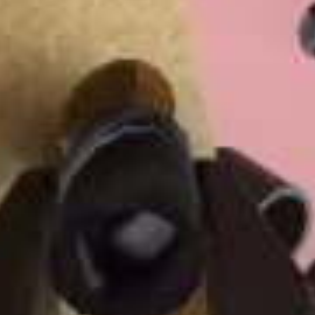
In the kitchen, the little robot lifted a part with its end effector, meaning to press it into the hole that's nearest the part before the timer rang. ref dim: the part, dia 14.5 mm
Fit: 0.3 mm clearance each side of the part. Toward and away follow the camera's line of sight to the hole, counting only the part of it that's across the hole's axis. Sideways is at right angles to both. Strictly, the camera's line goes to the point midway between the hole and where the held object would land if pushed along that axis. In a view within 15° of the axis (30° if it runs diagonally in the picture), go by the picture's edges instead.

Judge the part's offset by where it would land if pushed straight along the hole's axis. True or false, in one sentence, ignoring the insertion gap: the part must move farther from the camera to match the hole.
False, it must not move farther from the camera.

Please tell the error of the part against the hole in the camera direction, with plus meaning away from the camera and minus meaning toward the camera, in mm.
+2 mm

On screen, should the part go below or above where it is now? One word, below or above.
above

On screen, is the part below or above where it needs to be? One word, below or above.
below

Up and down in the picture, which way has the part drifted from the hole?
Down

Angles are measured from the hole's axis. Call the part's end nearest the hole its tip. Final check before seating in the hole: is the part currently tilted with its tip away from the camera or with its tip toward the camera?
It is tilted with its tip 10.5° away from the camera.

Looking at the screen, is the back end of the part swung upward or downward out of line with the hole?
downward
